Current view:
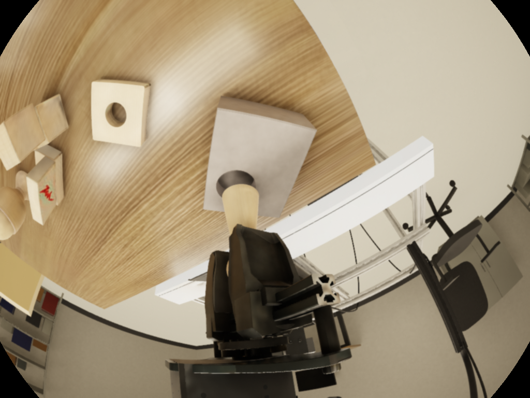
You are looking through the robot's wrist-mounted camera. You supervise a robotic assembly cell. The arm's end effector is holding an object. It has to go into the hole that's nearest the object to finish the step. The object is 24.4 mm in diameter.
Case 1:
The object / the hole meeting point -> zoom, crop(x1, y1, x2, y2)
crop(190, 150, 290, 250)
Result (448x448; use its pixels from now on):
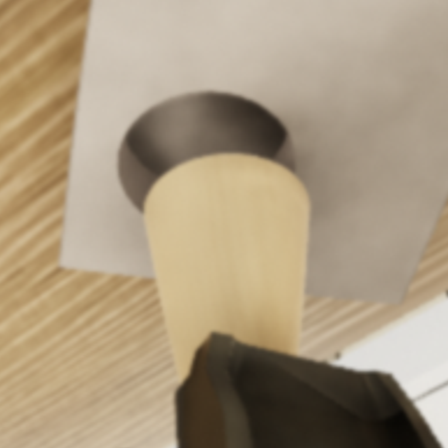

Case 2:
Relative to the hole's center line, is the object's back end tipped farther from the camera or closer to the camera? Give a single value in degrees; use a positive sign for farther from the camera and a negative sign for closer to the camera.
9

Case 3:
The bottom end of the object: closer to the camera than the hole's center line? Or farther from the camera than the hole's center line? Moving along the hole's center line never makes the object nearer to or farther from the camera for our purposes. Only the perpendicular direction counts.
Farther

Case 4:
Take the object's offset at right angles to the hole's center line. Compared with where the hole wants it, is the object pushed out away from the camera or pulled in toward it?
Pushed out
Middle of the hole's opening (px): (206,166)
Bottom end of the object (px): (226,211)
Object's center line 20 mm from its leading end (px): (234,324)
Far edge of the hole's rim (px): (210,234)
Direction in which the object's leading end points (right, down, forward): [-0.12, -0.76, 0.64]
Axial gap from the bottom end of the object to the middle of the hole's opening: 5 mm
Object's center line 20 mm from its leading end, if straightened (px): (232,309)
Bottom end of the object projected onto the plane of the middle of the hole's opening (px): (225,190)
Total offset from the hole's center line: 5 mm
